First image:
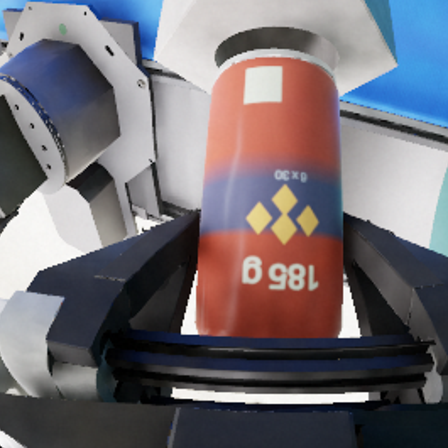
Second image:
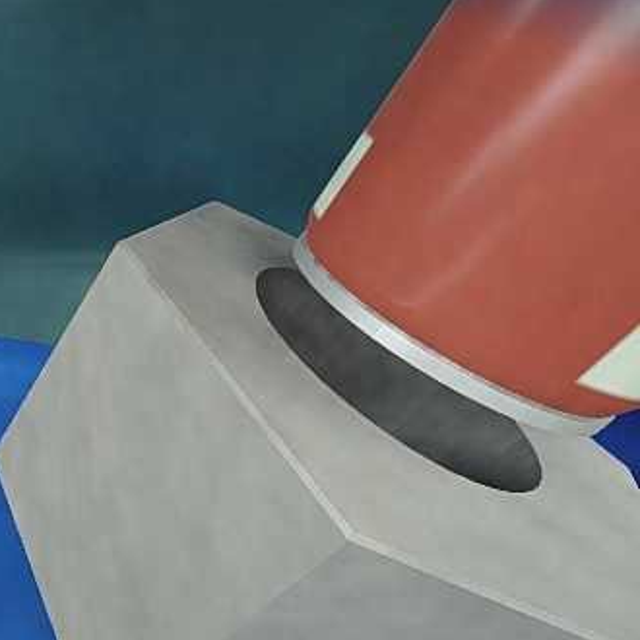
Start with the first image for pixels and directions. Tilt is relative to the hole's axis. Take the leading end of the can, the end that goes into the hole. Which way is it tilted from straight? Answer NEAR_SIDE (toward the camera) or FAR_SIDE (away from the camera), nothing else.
FAR_SIDE
